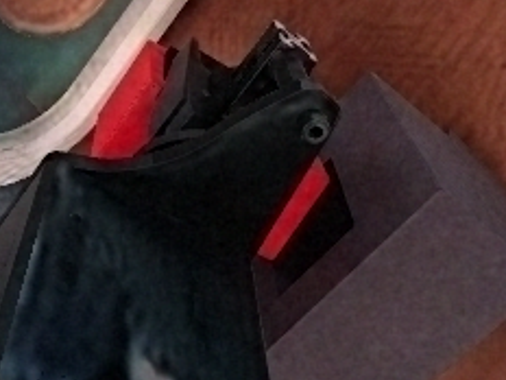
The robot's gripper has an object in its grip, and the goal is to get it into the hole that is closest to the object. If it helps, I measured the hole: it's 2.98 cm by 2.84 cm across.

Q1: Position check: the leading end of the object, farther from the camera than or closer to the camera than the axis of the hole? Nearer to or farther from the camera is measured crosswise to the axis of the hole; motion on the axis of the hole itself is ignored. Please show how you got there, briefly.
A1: Leading end at (289, 189), hole at (306, 222)
Gap along the axis ≈ 5.7 mm
Pushed straight in, it lands at (303, 200)
Its miss has a component of 13.6 px farther from the camera
Scale that way ≈ 1.95 px/mm
Offset = 13.6 / 1.95 = 7.0 mm
Answer: Farther
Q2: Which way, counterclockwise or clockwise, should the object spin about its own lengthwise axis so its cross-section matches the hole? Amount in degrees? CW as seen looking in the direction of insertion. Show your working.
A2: Across its leading end, its midline runs from (263, 227) to (317, 151)
Matched to the hole, that would run from (262, 224) to (318, 154)
So it's rolled about 6° counterclockwise
Answer: 6 deg clockwise
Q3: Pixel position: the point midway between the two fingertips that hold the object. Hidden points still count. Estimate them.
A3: (171, 96)
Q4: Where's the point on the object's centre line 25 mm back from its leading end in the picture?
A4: (222, 153)
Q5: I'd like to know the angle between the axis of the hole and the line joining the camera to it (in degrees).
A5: 57
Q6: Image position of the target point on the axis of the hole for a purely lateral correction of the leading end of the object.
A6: (292, 211)
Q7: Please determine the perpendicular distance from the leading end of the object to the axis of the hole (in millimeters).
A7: 8.3
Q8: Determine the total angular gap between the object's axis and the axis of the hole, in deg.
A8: 8
